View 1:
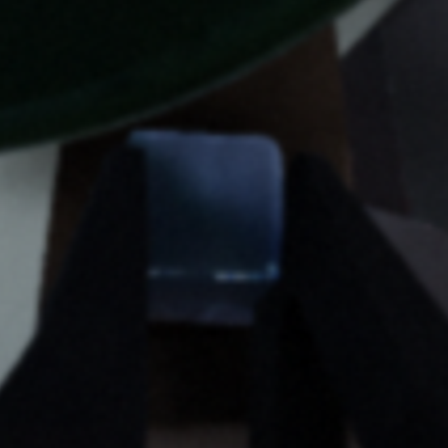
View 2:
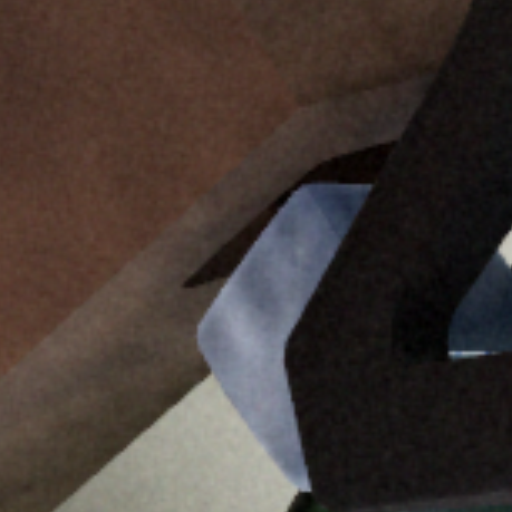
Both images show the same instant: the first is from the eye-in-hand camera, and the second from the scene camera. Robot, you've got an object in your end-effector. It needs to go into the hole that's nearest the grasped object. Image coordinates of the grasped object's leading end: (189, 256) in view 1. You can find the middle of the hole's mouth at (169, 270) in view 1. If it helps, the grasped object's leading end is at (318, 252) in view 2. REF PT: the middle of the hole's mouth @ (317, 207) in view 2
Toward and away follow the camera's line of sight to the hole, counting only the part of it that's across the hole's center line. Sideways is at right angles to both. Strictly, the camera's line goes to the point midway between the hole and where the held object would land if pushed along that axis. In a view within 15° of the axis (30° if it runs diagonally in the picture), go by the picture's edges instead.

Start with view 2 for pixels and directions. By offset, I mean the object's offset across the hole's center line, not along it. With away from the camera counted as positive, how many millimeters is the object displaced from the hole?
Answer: -2.6 mm
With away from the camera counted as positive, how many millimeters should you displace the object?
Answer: 2.6 mm
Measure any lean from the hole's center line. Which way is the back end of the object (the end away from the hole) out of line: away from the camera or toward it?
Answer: Toward it
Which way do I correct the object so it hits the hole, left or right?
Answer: right
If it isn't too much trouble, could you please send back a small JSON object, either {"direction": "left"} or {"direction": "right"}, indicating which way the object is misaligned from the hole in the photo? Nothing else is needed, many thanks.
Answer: {"direction": "left"}
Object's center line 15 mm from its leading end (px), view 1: (199, 211)
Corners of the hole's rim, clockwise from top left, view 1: (101, 211), (244, 204), (245, 334), (90, 339)
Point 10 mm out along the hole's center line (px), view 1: (155, 231)
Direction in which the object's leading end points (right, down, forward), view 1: [-0.18, 0.48, 0.86]
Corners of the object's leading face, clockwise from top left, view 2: (297, 172), (460, 177), (339, 327), (175, 326)
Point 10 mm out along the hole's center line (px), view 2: (384, 312)
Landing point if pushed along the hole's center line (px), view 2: (293, 213)
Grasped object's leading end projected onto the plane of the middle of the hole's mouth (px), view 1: (193, 269)
